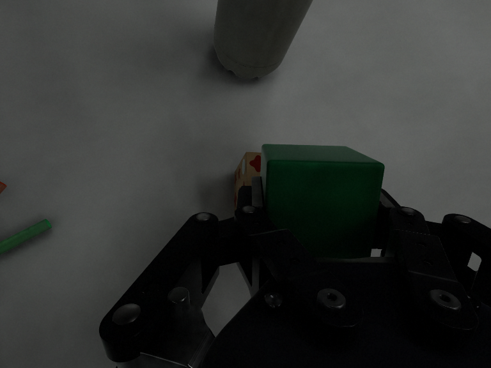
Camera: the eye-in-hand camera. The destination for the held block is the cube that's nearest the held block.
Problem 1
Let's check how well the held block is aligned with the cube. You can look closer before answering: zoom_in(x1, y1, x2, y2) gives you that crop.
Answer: zoom_in(190, 90, 380, 280)
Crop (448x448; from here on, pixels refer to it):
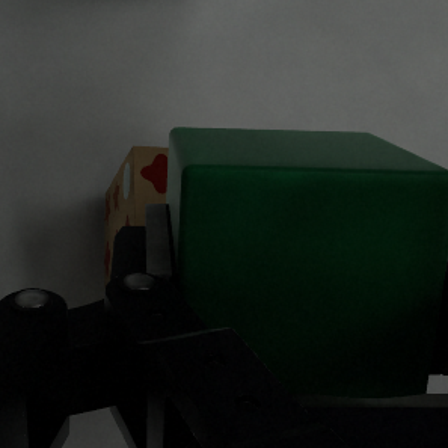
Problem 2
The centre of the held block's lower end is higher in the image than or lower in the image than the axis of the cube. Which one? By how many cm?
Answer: lower, 0.6 cm
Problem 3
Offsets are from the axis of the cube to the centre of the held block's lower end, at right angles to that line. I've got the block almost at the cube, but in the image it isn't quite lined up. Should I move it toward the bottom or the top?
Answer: top
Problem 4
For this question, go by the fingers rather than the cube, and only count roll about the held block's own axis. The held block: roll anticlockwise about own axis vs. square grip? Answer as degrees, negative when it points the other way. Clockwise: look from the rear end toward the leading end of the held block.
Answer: -1.4
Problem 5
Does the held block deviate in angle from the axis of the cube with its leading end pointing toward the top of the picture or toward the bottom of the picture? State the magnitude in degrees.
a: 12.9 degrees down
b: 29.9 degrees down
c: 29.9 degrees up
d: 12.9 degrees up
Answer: c
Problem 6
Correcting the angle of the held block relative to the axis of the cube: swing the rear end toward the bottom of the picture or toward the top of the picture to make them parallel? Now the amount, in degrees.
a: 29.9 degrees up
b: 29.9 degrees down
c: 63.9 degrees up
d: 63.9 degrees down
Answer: a
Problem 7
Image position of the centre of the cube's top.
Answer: (221, 233)
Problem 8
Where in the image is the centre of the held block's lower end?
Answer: (262, 226)
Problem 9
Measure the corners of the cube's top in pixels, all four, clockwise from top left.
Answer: (133, 143), (299, 154), (311, 323), (135, 321)
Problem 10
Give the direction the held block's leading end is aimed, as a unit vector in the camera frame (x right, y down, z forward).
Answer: [0.00, -0.28, 0.96]
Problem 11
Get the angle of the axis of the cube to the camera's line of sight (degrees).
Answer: 23.2 degrees
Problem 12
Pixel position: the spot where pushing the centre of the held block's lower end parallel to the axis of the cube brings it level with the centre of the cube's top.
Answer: (220, 251)
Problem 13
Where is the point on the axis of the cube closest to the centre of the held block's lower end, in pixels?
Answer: (263, 205)
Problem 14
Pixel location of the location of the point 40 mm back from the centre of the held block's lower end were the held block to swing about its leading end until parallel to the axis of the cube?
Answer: (339, 180)
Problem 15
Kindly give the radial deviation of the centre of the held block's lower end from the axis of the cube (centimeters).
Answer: 0.6 cm
